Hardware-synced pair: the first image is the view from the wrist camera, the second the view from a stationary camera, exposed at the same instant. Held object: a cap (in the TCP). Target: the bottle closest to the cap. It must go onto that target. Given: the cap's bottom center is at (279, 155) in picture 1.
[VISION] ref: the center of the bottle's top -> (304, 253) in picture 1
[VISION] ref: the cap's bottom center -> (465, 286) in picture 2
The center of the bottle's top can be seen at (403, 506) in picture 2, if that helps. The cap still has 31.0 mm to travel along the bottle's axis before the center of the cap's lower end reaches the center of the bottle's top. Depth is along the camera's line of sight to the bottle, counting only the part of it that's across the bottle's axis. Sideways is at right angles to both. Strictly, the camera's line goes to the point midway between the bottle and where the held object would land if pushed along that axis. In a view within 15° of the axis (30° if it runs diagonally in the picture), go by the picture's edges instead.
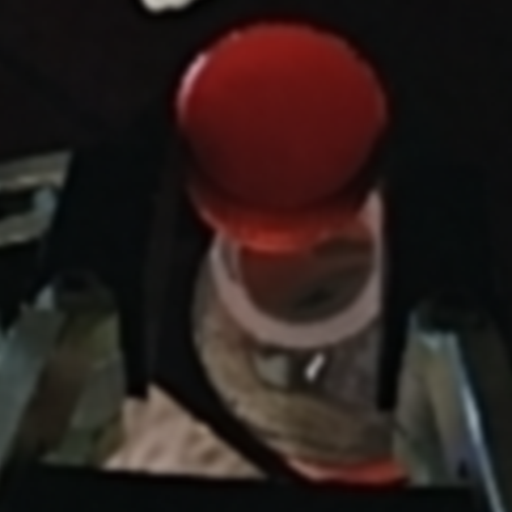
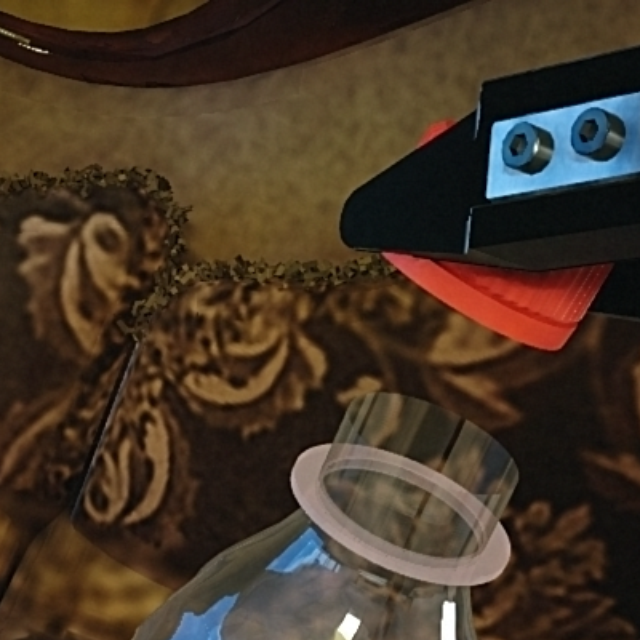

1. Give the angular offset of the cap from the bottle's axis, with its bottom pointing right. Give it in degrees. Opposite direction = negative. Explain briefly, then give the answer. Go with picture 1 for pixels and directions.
Bottom at (279, 155)
10 mm back along its center line: (280, 132)
If it were straight, that would be at (268, 132)
The difference has a component of 11.0 px right
At about 6.85 px/mm, that's 11.0 / 6.85 = 1.6 mm
Its upper end leans asin(1.6 / 10) = 9° that way, so its bottom points left
=> -9
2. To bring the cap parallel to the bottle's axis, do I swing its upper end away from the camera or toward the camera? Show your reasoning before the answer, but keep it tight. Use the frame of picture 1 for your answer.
Bottom at (279, 155)
10 mm back along its center line: (280, 132)
If it were straight, that would be at (268, 132)
The difference has a component of 5.6 px toward the camera
At about 6.29 px/mm, that's 5.6 / 6.29 = 0.9 mm
Its upper end leans asin(0.9 / 10) = 5° that way, so its bottom points away from the camera
=> away
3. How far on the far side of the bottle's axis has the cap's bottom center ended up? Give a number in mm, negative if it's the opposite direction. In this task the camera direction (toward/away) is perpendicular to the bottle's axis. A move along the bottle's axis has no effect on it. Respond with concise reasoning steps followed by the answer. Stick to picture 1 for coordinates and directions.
Picture 1: bottom at (279, 155), bottle at (304, 253)
Picture 2: bottom at (465, 286), bottle at (403, 506)
Let g be the gap along the axis, d the offset away from picture 1's camera, and s the offset to the right in picture 1
s ≈ 4.2 mm
In picture 1 it looks 15.0 mm out along the axis: 0.3 g + 0.95 d - 0.03 s = 15.0
In picture 2 it looks 30.3 mm out along the axis: 0.9 g + 0.11 d + 0.42 s = 30.3
Solving: g = 31.0 mm, d = 6.1 mm
=> 6.1
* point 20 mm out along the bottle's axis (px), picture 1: (285, 221)
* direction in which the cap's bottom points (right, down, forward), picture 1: [0.02, 0.45, 0.89]
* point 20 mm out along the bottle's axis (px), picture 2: (459, 384)
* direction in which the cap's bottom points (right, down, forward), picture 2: [-0.49, 0.81, 0.32]
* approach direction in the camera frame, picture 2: [-0.35, 0.83, 0.44]
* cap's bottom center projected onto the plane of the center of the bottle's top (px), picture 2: (380, 476)
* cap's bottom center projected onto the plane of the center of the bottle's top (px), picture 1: (309, 214)
